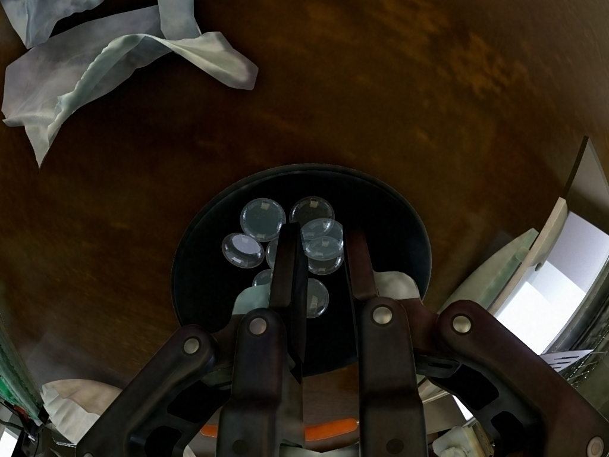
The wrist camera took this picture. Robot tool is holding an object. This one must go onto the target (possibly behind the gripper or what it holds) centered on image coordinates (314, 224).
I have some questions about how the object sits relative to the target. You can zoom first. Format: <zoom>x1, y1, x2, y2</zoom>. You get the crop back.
<zoom>270, 170, 370, 270</zoom>
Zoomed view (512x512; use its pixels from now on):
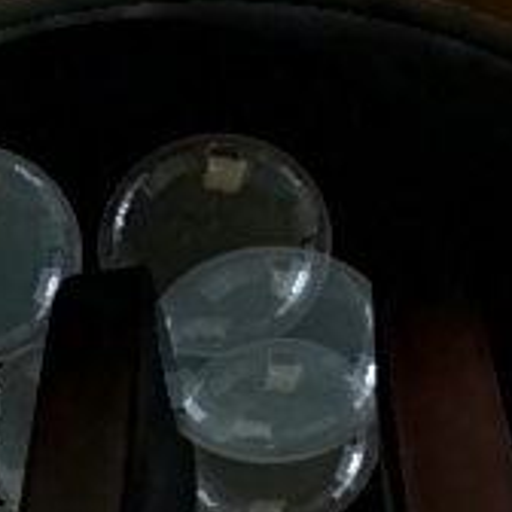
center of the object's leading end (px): [270, 327]
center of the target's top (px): [225, 275]
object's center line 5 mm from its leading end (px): [272, 372]
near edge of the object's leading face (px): [232, 238]
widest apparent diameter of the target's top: 146 px
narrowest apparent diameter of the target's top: 132 px
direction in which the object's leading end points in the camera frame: [0.03, -0.65, 0.76]
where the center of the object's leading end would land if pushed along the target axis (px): [260, 301]
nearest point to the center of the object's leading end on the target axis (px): [234, 300]

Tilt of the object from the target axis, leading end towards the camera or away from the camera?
towards

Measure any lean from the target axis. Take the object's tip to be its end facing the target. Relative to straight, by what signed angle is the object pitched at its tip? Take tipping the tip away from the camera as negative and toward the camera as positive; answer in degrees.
+12°

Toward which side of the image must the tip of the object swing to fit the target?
Left

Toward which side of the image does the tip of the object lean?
Right

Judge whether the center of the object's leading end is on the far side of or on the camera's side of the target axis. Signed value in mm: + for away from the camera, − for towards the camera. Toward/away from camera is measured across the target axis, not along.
+3.2

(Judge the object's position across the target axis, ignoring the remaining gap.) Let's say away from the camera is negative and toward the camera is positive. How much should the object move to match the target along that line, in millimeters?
+3.2 mm
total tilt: 17°
